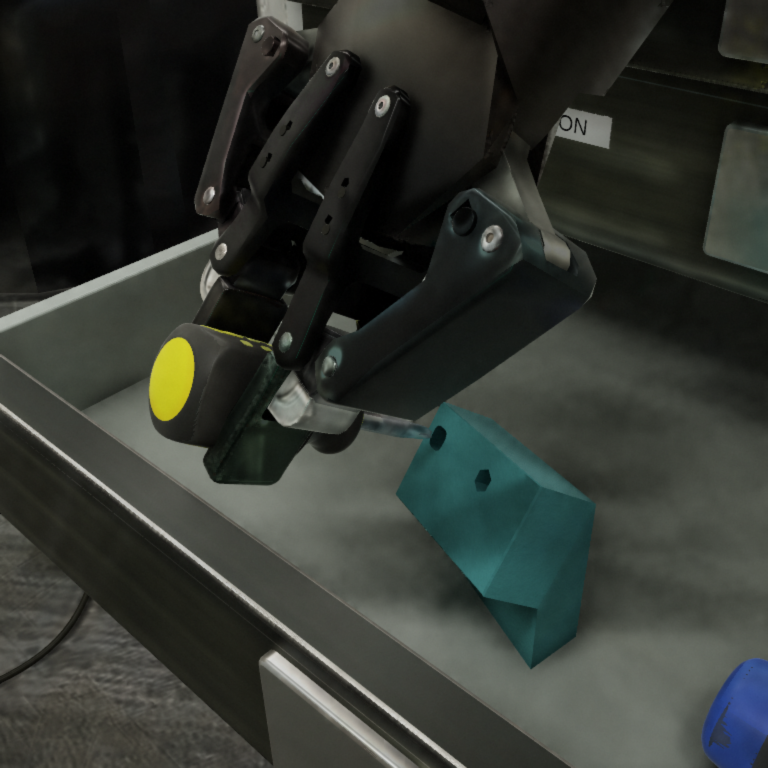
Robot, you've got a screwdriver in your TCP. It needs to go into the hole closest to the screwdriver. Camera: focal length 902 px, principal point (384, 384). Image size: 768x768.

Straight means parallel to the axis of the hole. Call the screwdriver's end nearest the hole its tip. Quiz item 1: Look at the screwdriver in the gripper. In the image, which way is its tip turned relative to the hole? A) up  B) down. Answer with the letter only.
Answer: A

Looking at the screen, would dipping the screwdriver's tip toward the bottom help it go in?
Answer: Yes

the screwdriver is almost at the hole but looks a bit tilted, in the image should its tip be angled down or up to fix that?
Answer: its tip should be angled down.

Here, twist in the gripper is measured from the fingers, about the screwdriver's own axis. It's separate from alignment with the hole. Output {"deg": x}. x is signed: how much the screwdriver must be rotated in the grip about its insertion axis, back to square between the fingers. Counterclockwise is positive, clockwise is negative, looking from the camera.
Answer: {"deg": -34}

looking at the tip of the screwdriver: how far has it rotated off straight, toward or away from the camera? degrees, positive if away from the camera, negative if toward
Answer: +11°

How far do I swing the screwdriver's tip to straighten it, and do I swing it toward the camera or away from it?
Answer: 11°, toward the camera

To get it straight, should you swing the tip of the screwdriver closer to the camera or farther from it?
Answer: closer
